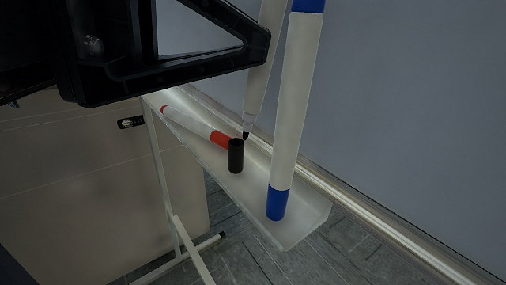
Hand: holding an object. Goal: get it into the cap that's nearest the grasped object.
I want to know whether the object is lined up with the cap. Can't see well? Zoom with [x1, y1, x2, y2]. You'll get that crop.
[200, 100, 300, 200]
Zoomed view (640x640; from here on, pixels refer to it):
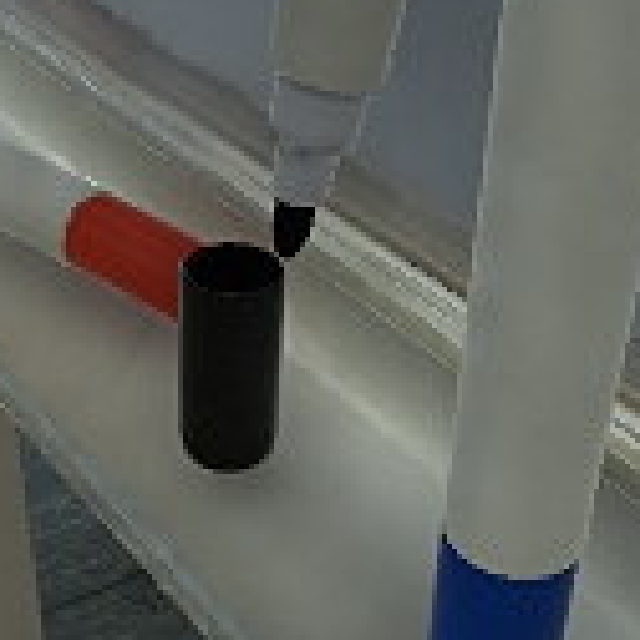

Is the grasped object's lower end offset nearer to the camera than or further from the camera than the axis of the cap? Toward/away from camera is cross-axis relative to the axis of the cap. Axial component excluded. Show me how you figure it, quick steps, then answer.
Bottom at [284, 257], cap at [232, 268]
Gap along the axis ≈ 3.3 mm
Pushed straight in, it lands at [284, 286]
Its miss has a component of 17.8 px nearer to the camera
Scale that way ≈ 5.36 px/mm
Offset = 17.8 / 5.36 = 3.3 mm
Answer: nearer

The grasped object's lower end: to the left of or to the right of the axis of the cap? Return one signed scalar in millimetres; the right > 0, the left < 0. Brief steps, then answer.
Bottom at [284, 257], cap at [232, 268]
Gap along the axis ≈ 3.3 mm
Pushed straight in, it lands at [284, 286]
Its miss has a component of 52.1 px to the right
Scale that way ≈ 10.23 px/mm
Offset = 52.1 / 10.23 = 5.1 mm
Answer: 5.1

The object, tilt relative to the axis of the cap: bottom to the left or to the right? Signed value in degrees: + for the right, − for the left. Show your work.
Bottom at [284, 257]
20 mm back along its center line: [326, 68]
If it were straight, that would be at [288, 64]
The difference has a component of 38.1 px to the right
At about 11.34 px/mm, that's 38.1 / 11.34 = 3.4 mm
Its back end leans asin(3.4 / 20) = 10° that way, so its bottom points to the left
Answer: -10

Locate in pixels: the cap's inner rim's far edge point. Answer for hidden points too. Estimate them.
[233, 245]

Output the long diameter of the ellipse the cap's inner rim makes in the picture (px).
91 px

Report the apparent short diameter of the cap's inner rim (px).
47 px

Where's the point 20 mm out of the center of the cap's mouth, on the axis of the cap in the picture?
[231, 82]

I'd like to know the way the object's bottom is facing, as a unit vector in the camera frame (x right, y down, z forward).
[-0.20, 0.84, 0.51]
